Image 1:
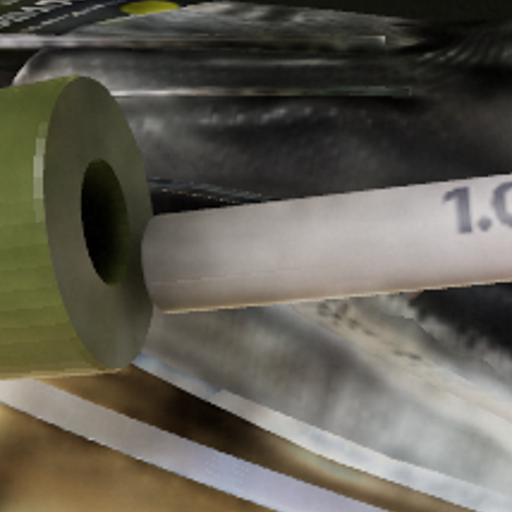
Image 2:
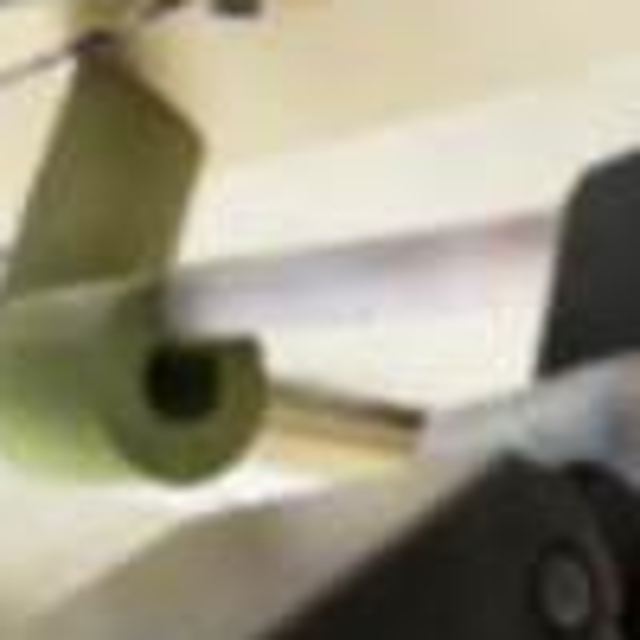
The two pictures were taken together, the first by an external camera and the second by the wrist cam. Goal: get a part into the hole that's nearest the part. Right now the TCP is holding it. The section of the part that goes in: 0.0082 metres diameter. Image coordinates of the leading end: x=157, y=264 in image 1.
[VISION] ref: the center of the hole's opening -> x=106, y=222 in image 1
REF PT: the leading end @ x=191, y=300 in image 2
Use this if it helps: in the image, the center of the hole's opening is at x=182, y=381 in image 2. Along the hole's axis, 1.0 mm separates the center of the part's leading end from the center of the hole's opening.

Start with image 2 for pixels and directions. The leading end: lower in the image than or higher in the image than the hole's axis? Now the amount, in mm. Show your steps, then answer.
Leading end at x=191, y=300, hole at x=182, y=381
Gap along the axis ≈ 1.0 mm
Pushed straight in, it lands at x=185, y=301
Its miss has a component of 79.5 px up in the image
Scale that way ≈ 9.35 px/mm
Offset = 79.5 / 9.35 = 8.5 mm
Answer: Higher, 8.5 mm
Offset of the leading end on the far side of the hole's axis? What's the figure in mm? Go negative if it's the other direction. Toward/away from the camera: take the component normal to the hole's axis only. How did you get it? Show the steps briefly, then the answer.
Image 2: leading end at x=191, y=300, hole at x=182, y=381
Image 1: leading end at x=157, y=264, hole at x=106, y=222
Let g be the gap along the axis, d the offset away from image 2's camera, and s the offset downward in image 2
s ≈ -8.5 mm
In image 2 it looks 1.5 mm out along the axis: 0.57 g + 0.82 d + 0.03 s = 1.5
In image 1 it looks 3.7 mm out along the axis: 0.93 g - 0.11 d - 0.34 s = 3.7
Solving: g = 1.0 mm, d = 1.4 mm
Answer: 1.4
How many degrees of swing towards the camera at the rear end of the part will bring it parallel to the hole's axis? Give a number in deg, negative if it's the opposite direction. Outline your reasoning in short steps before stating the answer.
Leading end at x=191, y=300
50 mm back along its center line: x=535, y=256
If it were straight, that would be at x=529, y=255
The difference has a component of 6.7 px away from the camera
At about 8.14 px/mm, that's 6.7 / 8.14 = 0.8 mm
Its rear end leans asin(0.8 / 50) = 1° that way, so its leading end points towards the camera
Answer: 1
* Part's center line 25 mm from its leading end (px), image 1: x=460, y=233
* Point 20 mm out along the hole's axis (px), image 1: x=366, y=188
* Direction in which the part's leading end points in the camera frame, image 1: [-0.94, 0.11, 0.32]
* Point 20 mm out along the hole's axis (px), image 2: x=300, y=373
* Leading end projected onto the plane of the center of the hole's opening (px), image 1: x=145, y=265
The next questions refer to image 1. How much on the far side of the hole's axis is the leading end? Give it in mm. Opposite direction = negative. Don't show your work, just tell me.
7.7
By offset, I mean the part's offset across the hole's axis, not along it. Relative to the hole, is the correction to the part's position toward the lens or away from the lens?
Toward the lens
